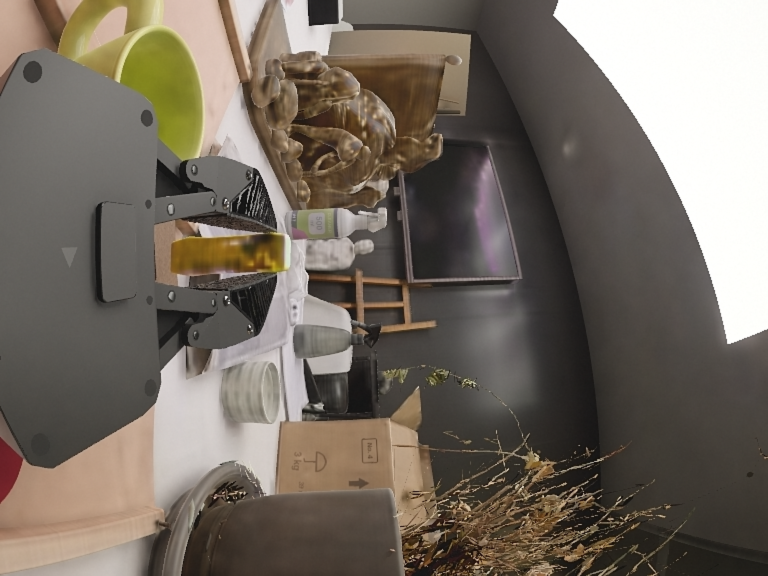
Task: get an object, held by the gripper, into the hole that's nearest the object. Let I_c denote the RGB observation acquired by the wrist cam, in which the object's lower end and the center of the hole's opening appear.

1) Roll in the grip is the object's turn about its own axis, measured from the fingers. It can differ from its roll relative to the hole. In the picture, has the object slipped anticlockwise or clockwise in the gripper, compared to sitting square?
clockwise
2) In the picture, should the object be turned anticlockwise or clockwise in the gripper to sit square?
anticlockwise
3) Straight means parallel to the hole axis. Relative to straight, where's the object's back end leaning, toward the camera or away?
It's leaning toward the camera.
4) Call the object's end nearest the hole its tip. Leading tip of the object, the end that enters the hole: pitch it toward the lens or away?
Toward the lens
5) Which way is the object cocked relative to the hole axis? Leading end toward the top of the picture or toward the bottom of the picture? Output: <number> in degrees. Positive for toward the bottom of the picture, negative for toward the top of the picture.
-1
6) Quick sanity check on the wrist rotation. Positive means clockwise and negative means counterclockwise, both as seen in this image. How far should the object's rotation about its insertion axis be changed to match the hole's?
-6°
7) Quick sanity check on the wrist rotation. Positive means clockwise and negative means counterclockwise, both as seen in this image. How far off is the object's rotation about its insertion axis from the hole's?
6°
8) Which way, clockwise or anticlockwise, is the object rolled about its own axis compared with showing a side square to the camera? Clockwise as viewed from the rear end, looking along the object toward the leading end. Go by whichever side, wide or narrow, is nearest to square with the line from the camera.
Clockwise
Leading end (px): [173, 257]
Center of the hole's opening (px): [150, 260]
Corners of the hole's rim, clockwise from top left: [143, 239], [154, 239], [156, 281], [145, 283]
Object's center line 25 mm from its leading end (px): [199, 255]
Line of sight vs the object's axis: 46°
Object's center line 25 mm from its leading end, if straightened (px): [203, 255]
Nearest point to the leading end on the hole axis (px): [172, 258]
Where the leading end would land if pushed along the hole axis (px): [151, 259]
